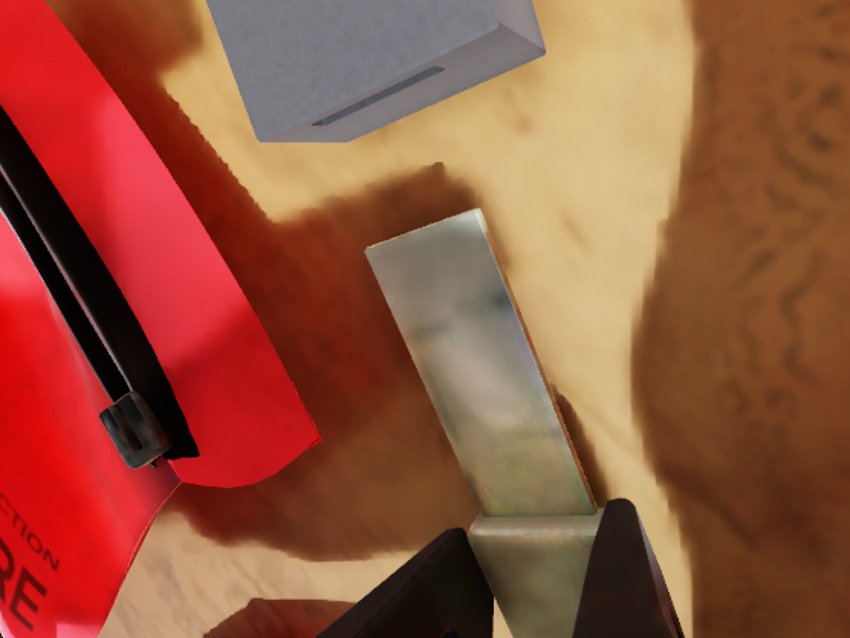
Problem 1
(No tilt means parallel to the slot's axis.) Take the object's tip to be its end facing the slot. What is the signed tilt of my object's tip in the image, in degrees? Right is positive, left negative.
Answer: -4°
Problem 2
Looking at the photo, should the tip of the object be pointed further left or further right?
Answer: It should be pointed further right.
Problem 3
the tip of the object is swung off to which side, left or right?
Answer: left
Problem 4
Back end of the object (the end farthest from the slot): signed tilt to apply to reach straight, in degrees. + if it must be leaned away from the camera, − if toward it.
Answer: -5°
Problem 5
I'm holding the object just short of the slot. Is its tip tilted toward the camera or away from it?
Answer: Toward the camera.
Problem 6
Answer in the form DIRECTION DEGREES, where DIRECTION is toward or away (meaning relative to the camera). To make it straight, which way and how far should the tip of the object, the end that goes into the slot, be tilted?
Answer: away 5
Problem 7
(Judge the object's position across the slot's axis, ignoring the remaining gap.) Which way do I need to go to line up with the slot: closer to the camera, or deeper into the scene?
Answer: Deeper into the scene.
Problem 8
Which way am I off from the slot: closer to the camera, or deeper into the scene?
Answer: Closer to the camera.
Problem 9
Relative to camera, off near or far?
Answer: Near
